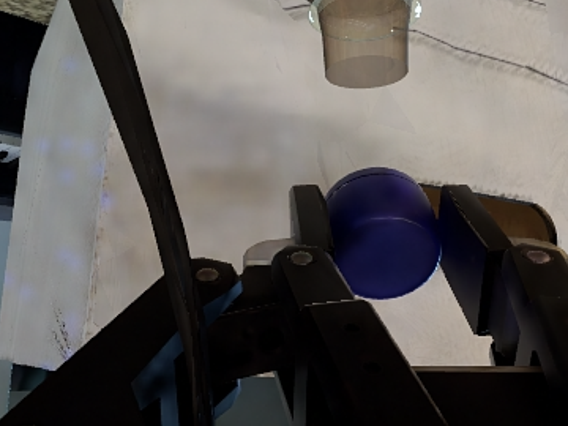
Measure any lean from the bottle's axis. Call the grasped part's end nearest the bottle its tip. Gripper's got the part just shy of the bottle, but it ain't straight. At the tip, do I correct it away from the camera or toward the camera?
Toward
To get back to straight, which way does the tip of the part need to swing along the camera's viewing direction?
Toward the camera
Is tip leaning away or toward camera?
away
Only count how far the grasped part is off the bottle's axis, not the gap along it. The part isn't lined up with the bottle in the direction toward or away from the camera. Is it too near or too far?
Too far
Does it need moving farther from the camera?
No.
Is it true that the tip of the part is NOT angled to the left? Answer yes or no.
no
